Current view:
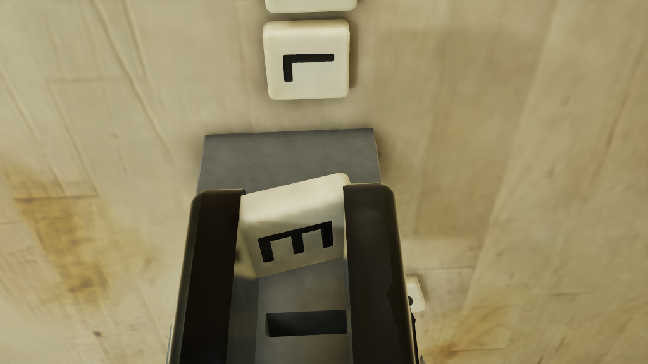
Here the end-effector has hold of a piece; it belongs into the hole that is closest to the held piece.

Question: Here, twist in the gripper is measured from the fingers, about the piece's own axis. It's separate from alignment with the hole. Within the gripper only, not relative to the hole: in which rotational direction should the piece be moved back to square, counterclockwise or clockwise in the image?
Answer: Clockwise

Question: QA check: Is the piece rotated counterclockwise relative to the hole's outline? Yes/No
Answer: Yes

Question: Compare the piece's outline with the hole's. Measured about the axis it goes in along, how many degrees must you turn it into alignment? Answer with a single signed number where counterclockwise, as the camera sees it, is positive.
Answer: -12 degrees

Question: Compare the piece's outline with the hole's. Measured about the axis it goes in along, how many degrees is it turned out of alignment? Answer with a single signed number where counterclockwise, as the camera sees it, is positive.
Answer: +12 degrees

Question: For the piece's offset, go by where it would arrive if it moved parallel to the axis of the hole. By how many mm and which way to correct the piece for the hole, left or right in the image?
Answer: 2.8 mm right

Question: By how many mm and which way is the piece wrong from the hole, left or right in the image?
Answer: 2.8 mm left

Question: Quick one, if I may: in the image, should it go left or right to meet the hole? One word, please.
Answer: right

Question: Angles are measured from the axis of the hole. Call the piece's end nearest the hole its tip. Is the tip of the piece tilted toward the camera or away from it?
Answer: away
